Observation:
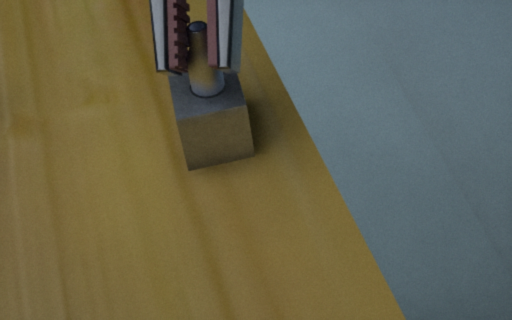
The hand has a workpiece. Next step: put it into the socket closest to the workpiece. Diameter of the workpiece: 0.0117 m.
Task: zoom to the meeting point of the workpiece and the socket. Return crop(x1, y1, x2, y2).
crop(150, 0, 290, 140)
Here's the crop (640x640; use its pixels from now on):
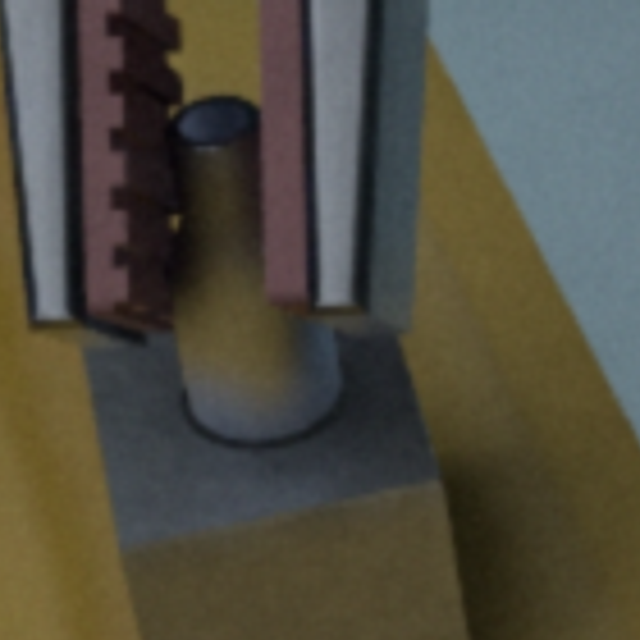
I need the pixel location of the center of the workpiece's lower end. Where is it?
(266, 394)
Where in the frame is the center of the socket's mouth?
(268, 391)
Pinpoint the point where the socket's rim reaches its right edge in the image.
(355, 374)
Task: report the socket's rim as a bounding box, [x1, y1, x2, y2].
[180, 335, 355, 449]
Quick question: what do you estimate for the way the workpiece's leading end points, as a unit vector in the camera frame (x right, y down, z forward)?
[0.11, 0.73, 0.68]
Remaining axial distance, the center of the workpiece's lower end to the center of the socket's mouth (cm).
0.11 cm
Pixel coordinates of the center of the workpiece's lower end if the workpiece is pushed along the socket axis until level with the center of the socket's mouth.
(268, 405)
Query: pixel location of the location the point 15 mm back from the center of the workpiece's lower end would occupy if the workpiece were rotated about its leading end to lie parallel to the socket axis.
(234, 238)
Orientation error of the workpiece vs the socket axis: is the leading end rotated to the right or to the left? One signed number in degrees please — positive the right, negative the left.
0
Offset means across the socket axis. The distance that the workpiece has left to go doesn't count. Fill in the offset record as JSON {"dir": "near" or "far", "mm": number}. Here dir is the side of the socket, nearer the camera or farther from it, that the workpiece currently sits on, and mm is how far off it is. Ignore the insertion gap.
{"dir": "near", "mm": 1.7}
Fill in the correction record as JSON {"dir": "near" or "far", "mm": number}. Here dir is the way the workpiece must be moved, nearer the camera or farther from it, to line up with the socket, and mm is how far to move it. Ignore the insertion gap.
{"dir": "far", "mm": 1.7}
